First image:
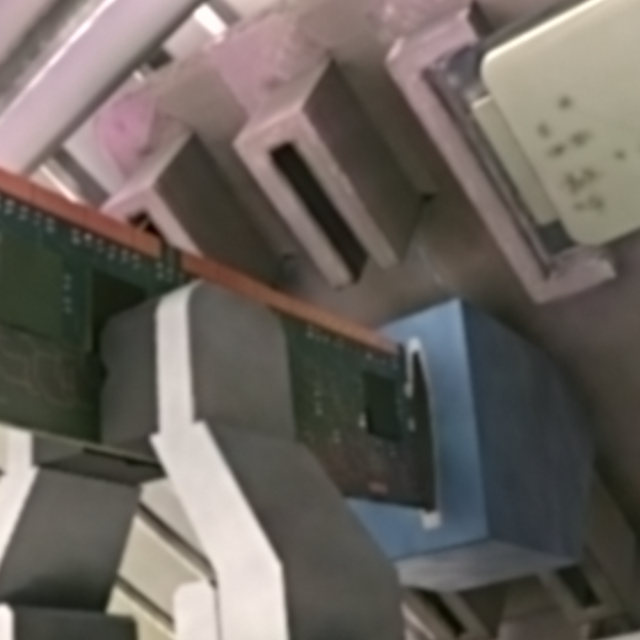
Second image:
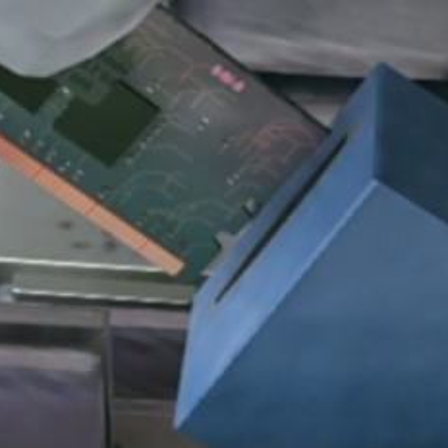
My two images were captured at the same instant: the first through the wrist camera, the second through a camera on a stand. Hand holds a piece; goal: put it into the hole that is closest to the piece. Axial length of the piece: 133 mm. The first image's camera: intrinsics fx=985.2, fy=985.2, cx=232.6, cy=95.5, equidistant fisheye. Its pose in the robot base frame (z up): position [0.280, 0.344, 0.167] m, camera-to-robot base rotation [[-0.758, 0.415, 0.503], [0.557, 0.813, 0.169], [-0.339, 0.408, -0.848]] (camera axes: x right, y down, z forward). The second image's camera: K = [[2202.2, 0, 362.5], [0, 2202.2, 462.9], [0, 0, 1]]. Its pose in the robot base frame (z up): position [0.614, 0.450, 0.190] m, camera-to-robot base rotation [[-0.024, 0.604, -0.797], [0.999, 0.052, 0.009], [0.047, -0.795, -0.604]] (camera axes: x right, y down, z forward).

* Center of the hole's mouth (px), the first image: x=422, y=429
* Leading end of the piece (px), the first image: x=413, y=425
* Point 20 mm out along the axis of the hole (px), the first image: x=360, y=403
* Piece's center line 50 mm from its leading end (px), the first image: x=226, y=369
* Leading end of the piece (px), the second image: x=258, y=210
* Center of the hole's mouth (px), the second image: x=279, y=222
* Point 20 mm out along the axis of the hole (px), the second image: x=151, y=144
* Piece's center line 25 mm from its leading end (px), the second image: x=104, y=100
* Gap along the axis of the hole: 3.3 mm
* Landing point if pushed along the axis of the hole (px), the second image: x=278, y=223
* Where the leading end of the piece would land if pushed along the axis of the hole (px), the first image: x=422, y=429

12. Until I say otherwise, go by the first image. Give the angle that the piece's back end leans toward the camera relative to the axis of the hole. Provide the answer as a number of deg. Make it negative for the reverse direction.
3

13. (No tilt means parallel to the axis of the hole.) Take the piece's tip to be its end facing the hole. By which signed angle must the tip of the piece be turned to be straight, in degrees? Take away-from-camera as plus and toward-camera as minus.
-3°

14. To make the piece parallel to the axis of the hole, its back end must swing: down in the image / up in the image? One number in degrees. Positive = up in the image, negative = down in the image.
4
